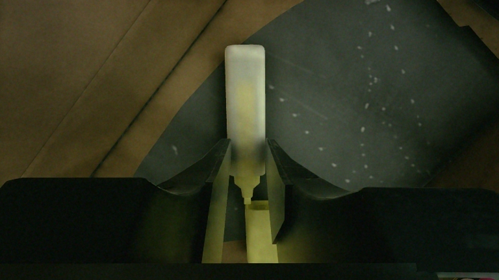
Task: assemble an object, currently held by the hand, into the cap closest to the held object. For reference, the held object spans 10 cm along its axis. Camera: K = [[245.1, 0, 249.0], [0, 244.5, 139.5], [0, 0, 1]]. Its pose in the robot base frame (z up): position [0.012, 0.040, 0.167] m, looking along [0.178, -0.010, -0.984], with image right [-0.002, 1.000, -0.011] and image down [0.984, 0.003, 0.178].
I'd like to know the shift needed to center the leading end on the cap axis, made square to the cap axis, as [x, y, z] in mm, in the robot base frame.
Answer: [-0.3, 9.9, -2.3]

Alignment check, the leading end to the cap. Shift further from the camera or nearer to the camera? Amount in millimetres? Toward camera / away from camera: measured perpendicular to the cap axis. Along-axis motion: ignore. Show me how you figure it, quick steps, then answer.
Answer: Leading end at (247,203), cap at (262,205)
Gap along the axis ≈ 2.2 mm
Pushed straight in, it lands at (247,206)
Its miss has a component of 1.5 px nearer to the camera
Scale that way ≈ 0.65 px/mm
Offset = 1.5 / 0.65 = 2.3 mm
Answer: further, 2.3 mm

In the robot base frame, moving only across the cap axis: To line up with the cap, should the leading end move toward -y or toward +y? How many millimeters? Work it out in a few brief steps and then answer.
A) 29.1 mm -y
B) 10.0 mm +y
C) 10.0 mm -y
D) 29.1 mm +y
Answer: Move to the right ≈ 10.0 mm, along [-0.03, 1.00, 0.00]
Move further from the camera ≈ 2.3 mm, along [0.00, 0.00, -1.00]
y: 10.0 × 1.0 + 2.3 × 0.0 = 10.0 mm
Answer: B

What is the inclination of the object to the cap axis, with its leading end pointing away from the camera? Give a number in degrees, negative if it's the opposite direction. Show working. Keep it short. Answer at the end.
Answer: If it were straight, the object would be seen about 65° from end-on
It's seen about 61° from end-on
Its tail end leans 65 - 61 = 4° nearer to the camera, so its leading end points further from the camera
Answer: 4

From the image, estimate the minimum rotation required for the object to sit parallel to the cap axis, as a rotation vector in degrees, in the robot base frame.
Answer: [0, -4, 1]

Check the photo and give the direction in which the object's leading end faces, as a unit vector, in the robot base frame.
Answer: [1.00, 0.01, -0.07]

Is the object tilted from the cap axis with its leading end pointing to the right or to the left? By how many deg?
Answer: left, 1°

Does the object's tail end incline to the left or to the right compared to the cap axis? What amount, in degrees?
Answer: right, 1°

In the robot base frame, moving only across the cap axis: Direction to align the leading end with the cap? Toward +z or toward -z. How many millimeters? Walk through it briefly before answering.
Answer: Move to the right ≈ 10.0 mm, along [-0.03, 1.00, 0.00]
Move further from the camera ≈ 2.3 mm, along [0.00, 0.00, -1.00]
z: 10.0 × 0.0 + 2.3 × -1.0 = -2.3 mm
Answer: -z, 2.3 mm
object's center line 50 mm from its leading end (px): (246,131)
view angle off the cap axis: 65°
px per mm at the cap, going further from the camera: 0.6
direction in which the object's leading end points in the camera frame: [0.01, 0.97, 0.25]
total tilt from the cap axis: 4°
